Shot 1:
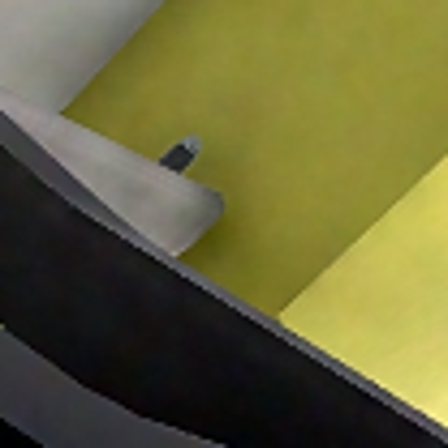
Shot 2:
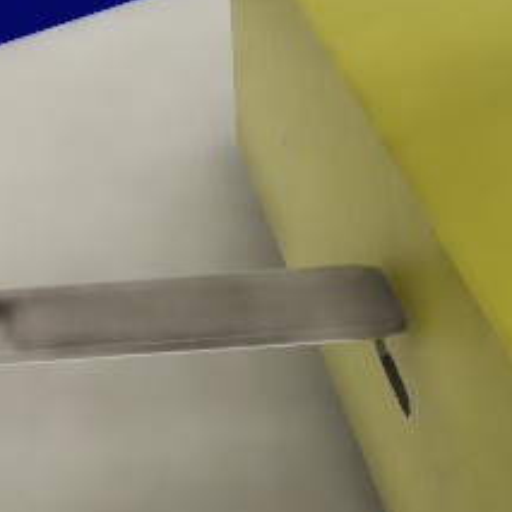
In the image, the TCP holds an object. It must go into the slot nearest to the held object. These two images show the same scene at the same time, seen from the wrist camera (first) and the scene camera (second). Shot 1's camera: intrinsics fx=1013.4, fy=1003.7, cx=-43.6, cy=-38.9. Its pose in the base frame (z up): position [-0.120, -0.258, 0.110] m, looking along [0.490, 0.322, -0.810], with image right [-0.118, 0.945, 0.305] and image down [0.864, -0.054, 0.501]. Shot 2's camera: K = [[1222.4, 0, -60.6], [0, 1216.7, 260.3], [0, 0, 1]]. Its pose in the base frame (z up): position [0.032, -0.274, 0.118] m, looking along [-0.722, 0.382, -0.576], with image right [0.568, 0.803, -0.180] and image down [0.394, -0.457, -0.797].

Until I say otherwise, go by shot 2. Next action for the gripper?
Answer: Swing the object's back end 4° toward the bottom of the picture and 4° further from the camera, pivoting on its leading end. Shift the object 8 mm toward the bottom of the picture and 7 mm further from the camera. Then push it straight in.
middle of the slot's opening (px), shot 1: (161, 174)
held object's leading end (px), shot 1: (197, 229)
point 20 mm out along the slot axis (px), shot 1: (64, 120)
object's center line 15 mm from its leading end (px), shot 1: (129, 199)
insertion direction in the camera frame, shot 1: [0.71, 0.45, 0.55]
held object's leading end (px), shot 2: (391, 298)
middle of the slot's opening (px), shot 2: (391, 370)
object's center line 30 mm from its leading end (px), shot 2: (101, 319)
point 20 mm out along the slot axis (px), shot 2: (205, 395)
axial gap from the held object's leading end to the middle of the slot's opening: 0 mm
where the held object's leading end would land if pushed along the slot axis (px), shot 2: (394, 298)
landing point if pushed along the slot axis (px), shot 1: (198, 229)
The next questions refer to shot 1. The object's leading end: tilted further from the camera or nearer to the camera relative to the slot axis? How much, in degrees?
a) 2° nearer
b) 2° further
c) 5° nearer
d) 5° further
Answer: d
